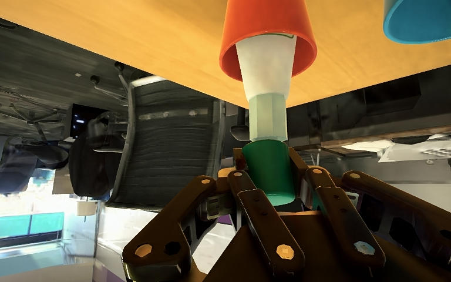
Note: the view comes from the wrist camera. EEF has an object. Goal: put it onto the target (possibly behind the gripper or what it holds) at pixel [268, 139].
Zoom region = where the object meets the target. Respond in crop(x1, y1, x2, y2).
crop(210, 130, 310, 230)
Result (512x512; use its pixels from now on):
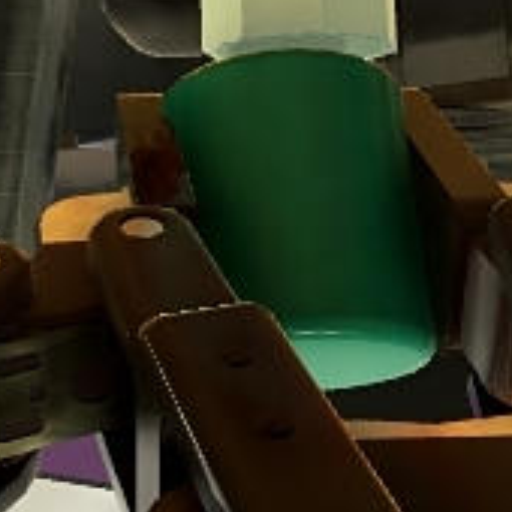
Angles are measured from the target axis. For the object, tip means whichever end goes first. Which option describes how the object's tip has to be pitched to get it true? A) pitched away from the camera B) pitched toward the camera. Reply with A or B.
B
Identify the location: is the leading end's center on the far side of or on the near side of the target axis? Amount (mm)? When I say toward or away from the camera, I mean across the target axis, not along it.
Unclear from this view: somewhere between 13.0 mm to the near side and 3.0 mm to the near side. I'd look again from closer, or from another side.
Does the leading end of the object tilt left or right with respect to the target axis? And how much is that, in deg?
4° left
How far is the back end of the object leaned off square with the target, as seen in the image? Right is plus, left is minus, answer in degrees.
4°
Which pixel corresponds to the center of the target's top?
x=299, y=51
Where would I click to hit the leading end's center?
x=277, y=99
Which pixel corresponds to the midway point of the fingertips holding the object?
x=263, y=151
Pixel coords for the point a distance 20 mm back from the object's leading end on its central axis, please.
x=290, y=232
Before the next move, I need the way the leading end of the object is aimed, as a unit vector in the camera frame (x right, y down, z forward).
[-0.01, -0.88, 0.47]
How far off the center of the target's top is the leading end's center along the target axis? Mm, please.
8.1 mm
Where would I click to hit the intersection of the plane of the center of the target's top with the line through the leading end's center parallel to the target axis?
x=275, y=44
